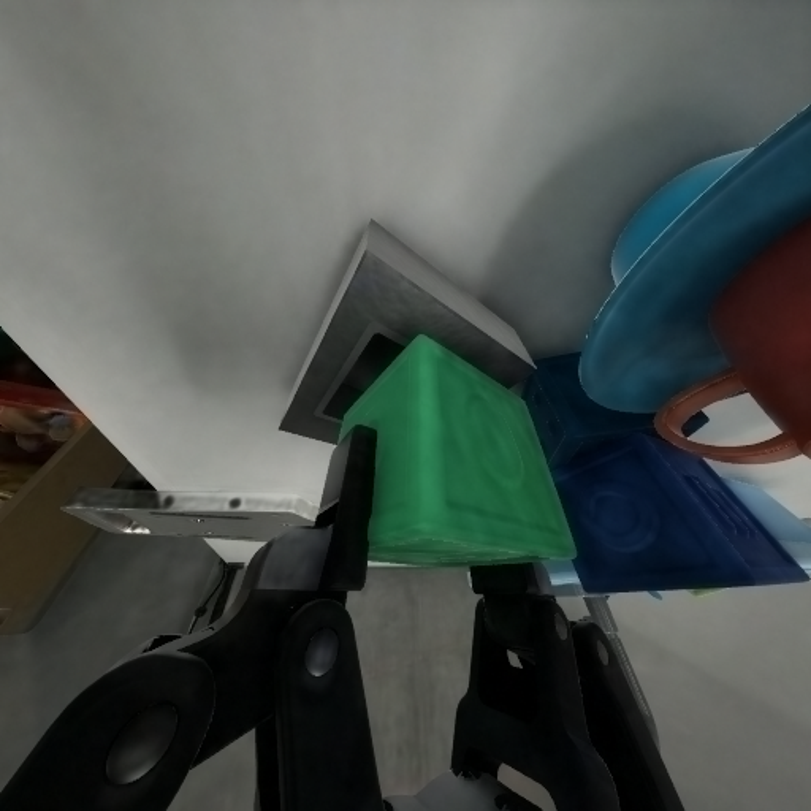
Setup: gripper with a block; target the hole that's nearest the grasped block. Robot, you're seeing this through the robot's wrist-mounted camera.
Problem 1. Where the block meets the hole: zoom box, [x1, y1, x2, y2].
[240, 170, 670, 600]
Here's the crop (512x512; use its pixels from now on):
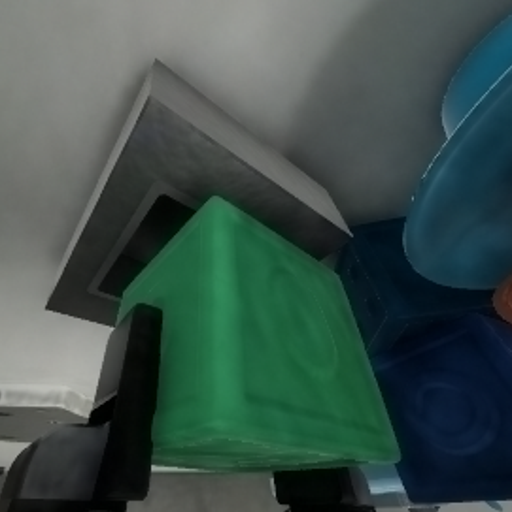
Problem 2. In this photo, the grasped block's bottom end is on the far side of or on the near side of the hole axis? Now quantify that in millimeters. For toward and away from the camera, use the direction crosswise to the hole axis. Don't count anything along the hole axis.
near side, 10.1 mm
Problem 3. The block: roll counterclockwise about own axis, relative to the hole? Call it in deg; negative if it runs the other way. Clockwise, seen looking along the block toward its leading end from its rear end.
-2
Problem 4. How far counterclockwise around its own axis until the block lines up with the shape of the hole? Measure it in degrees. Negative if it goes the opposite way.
2
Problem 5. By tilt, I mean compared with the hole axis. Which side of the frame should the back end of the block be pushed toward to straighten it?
Right
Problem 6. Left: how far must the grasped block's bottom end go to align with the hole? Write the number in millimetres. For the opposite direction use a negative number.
13.9
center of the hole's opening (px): [187, 275]
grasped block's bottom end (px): [225, 282]
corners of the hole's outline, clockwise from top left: [161, 191], [288, 260], [203, 324], [95, 290]
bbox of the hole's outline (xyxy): [95, 191, 288, 324]
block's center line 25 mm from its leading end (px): [228, 348]
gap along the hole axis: 12.9 mm
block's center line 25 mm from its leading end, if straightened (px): [234, 347]
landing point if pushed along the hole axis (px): [221, 255]
